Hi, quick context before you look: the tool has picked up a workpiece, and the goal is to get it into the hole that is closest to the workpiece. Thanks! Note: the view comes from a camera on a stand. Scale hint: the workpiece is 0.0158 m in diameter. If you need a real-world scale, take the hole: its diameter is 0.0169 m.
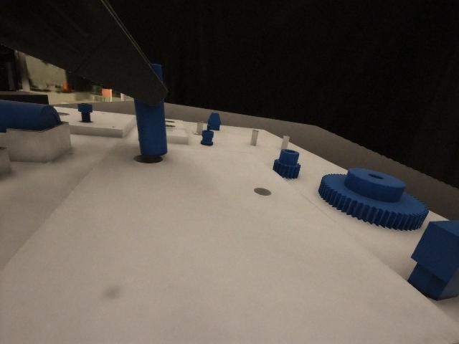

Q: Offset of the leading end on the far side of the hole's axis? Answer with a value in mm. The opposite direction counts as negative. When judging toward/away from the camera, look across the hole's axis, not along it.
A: 0.5
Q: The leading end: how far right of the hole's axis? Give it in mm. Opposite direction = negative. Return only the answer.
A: 3.4
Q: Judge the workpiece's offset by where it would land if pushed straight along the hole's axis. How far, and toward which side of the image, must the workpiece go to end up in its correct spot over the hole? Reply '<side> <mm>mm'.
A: left 3.4mm
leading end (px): (154, 152)
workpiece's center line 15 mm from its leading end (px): (151, 128)
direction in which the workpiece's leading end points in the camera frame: [-0.04, 0.92, 0.40]
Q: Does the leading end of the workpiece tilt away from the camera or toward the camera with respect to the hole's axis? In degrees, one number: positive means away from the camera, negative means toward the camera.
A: 1
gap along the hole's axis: 3.7 mm
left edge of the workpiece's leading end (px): (140, 153)
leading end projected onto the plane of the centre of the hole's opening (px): (154, 158)
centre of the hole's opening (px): (148, 158)
